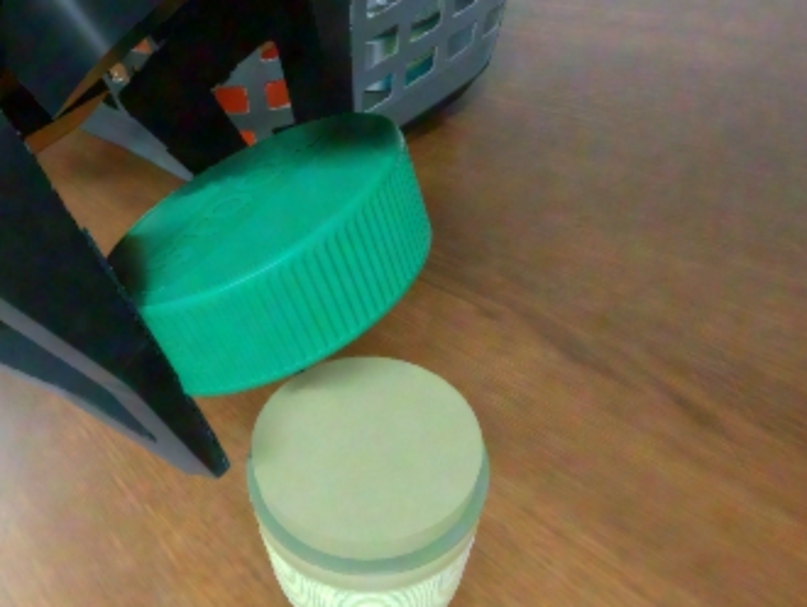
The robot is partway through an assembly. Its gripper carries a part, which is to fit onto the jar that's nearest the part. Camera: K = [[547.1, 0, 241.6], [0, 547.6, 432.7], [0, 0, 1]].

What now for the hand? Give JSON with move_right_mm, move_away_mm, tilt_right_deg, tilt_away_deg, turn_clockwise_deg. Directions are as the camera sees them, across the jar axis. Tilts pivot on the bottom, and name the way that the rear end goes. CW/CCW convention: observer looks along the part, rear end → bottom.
{"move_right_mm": 17.0, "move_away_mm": -11.4, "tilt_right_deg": 16, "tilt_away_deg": -10, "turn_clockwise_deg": 0}
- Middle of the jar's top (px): (361, 438)
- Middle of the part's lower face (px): (273, 286)
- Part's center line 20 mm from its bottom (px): (231, 203)
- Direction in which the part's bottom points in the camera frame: [0.44, 0.66, 0.61]
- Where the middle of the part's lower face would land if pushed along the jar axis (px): (295, 411)
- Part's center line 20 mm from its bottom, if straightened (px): (258, 202)
